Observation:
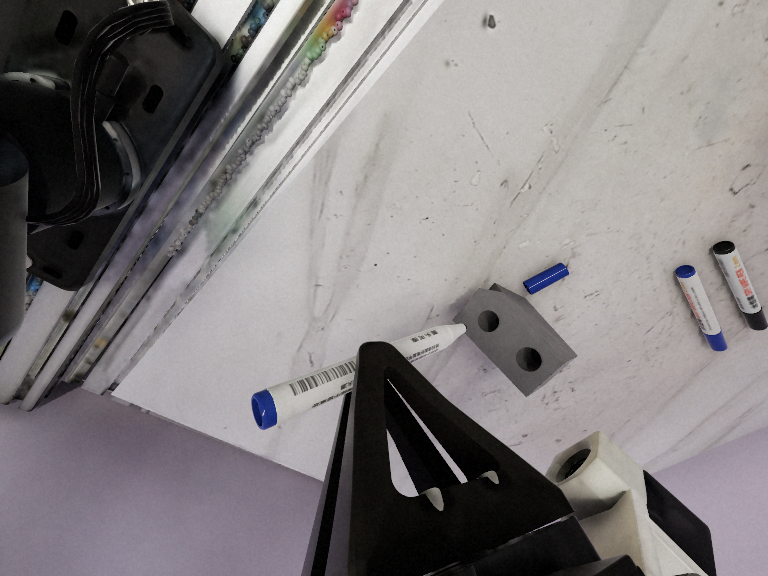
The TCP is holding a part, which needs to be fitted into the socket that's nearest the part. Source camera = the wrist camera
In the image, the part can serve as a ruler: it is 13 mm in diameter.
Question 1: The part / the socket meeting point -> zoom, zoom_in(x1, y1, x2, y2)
zoom_in(410, 260, 520, 370)
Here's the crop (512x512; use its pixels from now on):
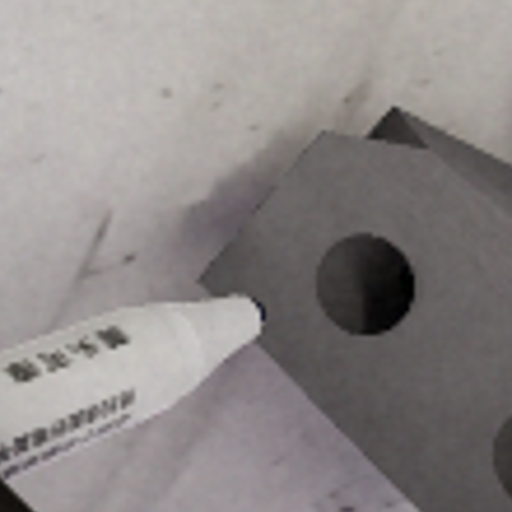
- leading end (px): (263, 309)
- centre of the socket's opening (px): (363, 284)
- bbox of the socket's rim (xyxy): [315, 234, 414, 335]
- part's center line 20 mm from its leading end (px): (175, 345)
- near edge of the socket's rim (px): (414, 282)
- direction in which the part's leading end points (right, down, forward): [0.74, -0.14, 0.66]
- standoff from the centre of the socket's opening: 31 mm
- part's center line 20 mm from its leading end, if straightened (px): (189, 312)
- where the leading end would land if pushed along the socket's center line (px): (356, 305)
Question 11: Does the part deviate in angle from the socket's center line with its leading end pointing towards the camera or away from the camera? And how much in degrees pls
7.5° towards
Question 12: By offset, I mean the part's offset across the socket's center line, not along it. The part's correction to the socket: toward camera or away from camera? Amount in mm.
Toward camera, 1 mm.
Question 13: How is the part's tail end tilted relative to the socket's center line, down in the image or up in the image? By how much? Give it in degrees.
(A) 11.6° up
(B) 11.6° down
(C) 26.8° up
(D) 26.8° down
B
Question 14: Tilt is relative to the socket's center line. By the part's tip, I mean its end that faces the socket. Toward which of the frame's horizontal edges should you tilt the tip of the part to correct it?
Toward the bottom edge
